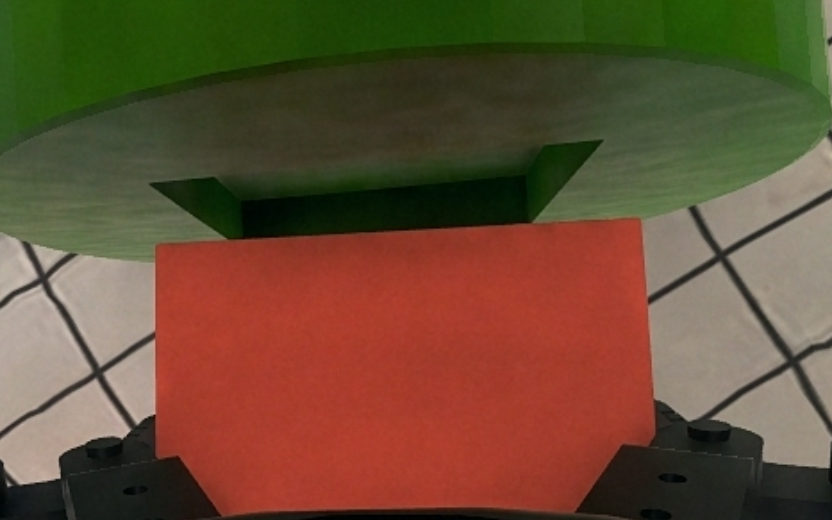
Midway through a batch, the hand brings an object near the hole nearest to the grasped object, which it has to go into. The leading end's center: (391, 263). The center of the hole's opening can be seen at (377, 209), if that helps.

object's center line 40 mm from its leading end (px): (400, 481)
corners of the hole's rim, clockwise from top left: (146, 183), (604, 139), (530, 226), (242, 250)
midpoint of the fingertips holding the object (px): (396, 432)
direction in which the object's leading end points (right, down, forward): [-0.04, -1.00, 0.04]
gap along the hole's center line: 14 mm
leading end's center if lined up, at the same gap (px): (381, 274)
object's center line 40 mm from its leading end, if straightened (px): (406, 480)
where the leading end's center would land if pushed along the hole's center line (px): (386, 190)
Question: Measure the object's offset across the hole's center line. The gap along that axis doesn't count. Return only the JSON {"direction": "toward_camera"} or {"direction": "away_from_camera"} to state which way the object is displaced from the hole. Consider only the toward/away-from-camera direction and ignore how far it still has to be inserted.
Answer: {"direction": "toward_camera"}
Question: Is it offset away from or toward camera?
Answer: Toward
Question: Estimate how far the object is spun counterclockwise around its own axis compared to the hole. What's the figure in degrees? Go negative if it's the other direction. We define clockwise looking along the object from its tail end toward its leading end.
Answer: -1
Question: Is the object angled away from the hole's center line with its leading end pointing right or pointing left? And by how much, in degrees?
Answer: right, 2°
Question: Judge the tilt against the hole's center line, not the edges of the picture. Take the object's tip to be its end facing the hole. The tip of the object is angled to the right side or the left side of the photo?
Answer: It is angled to the right side.
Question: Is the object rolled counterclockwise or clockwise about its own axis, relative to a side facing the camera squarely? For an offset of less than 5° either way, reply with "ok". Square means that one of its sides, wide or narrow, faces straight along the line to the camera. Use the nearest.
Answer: ok
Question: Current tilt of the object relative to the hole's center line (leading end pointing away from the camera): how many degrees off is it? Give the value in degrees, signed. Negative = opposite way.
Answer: 0
